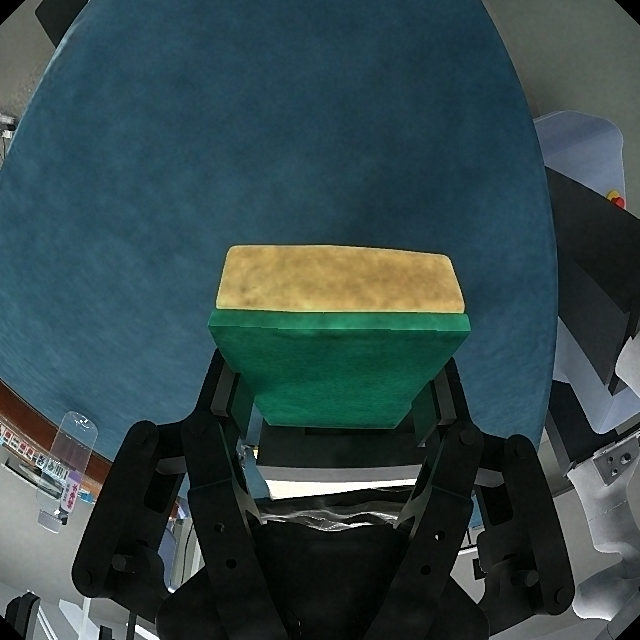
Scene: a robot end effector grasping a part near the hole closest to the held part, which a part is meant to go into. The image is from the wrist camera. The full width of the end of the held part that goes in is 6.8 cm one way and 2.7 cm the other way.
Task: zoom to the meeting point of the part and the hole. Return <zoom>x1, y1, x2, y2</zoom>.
<zoom>100, 120, 460, 480</zoom>
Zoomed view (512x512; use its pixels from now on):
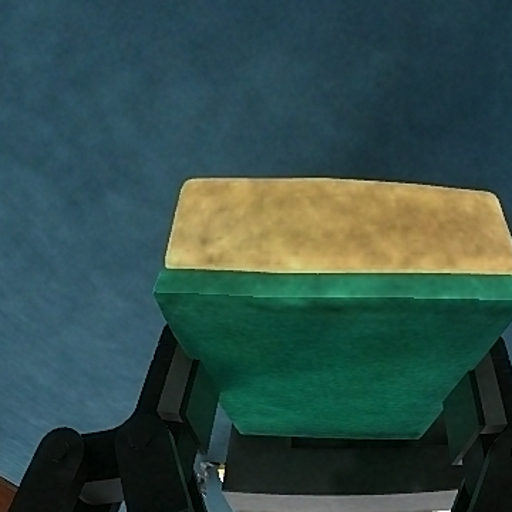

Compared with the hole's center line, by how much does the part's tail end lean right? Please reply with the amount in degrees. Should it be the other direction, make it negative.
3

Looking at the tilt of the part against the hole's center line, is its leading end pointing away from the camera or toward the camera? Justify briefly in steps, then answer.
Leading end at (330, 406)
50 mm back along its center line: (332, 352)
If it were straight, that would be at (329, 312)
The difference has a component of 35.1 px toward the camera
At about 2.59 px/mm, that's 35.1 / 2.59 = 13.6 mm
Its tail end leans asin(13.6 / 50) = 16° that way, so its leading end points away from the camera
Answer: Away

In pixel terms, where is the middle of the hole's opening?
(380, 412)

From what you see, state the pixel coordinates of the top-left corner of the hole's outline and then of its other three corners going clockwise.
(290, 381), (461, 377), (476, 442), (284, 448)

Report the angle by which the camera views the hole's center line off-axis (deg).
33

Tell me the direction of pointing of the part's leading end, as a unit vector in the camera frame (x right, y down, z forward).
[0.02, 0.55, 0.83]

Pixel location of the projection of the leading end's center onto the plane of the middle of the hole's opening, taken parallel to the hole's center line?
(330, 413)

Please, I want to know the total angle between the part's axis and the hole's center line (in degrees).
16
